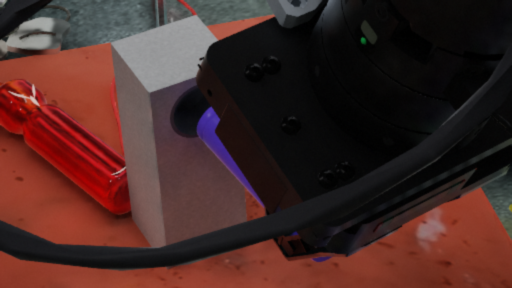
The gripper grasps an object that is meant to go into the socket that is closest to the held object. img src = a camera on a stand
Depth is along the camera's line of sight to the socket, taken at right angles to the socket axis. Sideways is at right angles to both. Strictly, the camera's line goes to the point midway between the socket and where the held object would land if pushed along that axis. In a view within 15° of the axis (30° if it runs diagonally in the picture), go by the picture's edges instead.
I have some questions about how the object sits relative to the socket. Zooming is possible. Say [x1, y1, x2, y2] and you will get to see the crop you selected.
[130, 60, 280, 210]
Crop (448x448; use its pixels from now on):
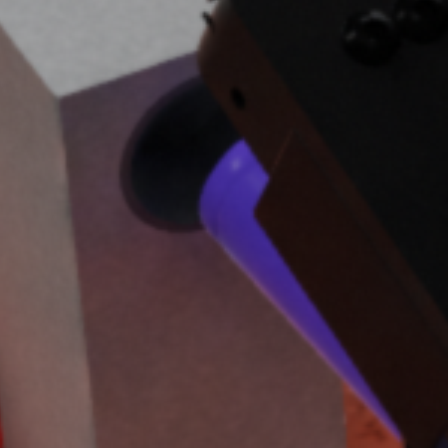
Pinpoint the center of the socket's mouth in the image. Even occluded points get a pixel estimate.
x=208, y=151
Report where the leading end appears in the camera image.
x=256, y=172
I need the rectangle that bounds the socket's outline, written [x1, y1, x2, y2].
[130, 78, 284, 222]
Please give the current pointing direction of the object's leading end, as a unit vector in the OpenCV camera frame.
[-0.59, -0.63, 0.51]
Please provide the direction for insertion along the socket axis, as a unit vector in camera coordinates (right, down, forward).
[-0.45, -0.55, 0.70]
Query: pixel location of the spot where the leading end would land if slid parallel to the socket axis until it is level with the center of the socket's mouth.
x=246, y=160
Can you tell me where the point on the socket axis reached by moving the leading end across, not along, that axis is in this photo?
x=217, y=163
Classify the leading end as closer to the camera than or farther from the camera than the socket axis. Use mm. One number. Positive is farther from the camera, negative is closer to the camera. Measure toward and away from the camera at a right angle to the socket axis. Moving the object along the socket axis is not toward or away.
+5.1
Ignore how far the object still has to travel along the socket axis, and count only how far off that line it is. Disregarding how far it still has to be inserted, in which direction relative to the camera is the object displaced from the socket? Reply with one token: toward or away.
away
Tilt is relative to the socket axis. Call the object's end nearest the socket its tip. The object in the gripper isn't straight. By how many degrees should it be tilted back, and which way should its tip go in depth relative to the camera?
14°, tip away from the camera
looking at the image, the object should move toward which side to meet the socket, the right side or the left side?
the left side
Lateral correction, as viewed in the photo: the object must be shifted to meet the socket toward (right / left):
Left
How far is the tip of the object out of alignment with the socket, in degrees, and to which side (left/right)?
3 degrees, left
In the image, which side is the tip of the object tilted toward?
Left
